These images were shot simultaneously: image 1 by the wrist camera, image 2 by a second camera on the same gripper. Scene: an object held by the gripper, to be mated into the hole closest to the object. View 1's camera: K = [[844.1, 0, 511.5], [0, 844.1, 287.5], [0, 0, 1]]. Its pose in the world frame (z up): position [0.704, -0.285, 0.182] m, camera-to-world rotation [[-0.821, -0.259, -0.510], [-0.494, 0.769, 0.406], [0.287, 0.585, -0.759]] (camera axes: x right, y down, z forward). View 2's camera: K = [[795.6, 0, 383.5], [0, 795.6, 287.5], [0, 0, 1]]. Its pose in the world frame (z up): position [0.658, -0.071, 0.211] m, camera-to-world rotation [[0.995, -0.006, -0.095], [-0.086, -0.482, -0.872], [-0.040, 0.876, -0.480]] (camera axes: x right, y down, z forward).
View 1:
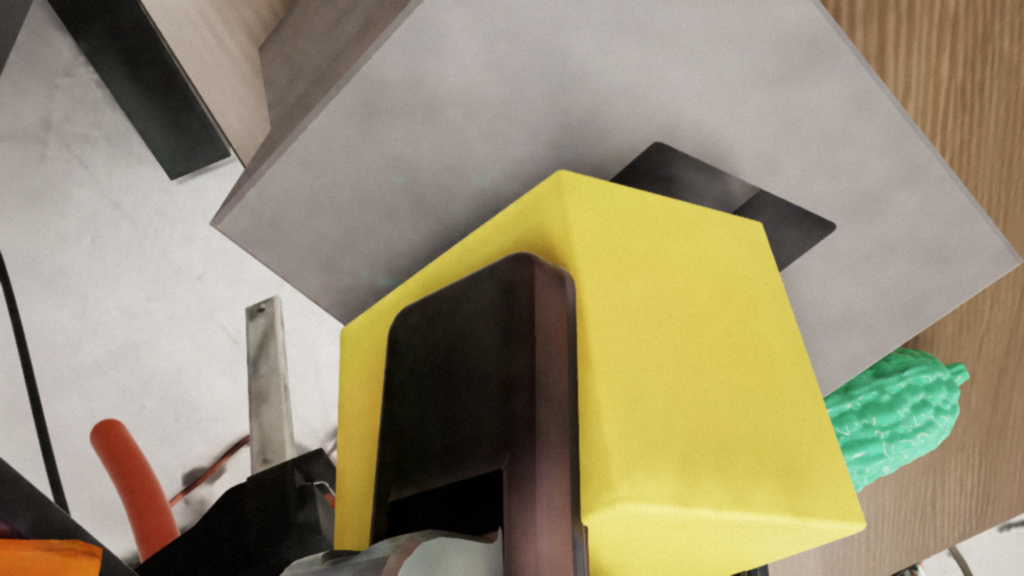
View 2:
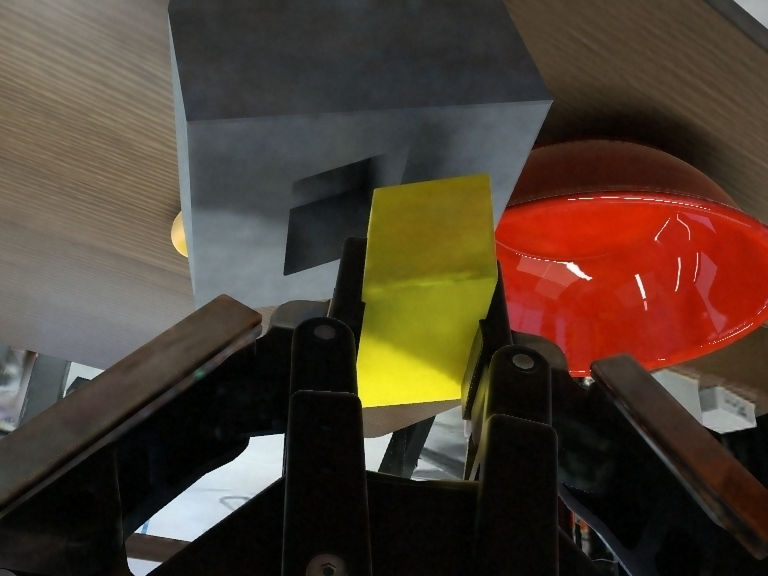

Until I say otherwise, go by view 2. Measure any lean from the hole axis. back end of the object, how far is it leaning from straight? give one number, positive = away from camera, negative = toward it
-19°

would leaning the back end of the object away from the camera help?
yes

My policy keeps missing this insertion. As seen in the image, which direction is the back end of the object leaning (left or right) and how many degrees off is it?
Left, 15 degrees

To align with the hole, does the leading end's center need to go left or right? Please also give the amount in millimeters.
left, 17.0 mm

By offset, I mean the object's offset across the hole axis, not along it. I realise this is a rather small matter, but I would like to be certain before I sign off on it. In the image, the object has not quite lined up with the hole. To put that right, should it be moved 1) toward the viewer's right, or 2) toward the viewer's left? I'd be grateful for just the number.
2
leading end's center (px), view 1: (542, 278)
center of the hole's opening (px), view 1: (639, 275)
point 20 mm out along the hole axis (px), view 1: (662, 355)
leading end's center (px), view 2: (418, 242)
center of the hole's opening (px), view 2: (341, 216)
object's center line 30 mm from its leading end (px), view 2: (413, 324)
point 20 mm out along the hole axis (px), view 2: (359, 277)
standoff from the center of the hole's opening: 14.8 mm
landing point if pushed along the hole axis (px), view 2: (403, 199)
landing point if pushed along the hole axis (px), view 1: (537, 225)
